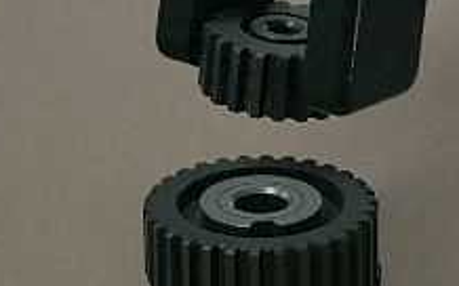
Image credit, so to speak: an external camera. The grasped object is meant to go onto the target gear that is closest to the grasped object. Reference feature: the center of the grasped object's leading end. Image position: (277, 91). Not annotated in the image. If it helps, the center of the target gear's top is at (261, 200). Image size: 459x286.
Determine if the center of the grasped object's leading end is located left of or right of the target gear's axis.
Right
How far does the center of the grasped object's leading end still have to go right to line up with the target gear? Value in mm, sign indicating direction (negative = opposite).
-2
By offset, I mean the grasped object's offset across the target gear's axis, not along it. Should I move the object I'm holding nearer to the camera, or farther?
I should move it nearer.
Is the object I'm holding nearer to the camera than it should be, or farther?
It's farther than it should be.
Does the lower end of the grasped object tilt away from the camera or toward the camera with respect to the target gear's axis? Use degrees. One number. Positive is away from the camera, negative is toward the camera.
-1
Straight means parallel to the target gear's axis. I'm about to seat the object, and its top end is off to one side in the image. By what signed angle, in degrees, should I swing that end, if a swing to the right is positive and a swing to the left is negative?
-6°
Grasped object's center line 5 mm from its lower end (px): (280, 58)
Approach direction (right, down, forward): [0.00, 0.88, 0.48]
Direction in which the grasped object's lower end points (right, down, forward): [-0.10, 0.88, 0.46]
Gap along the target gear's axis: 10 mm
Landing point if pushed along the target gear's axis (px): (277, 157)
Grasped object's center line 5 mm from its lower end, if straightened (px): (276, 58)
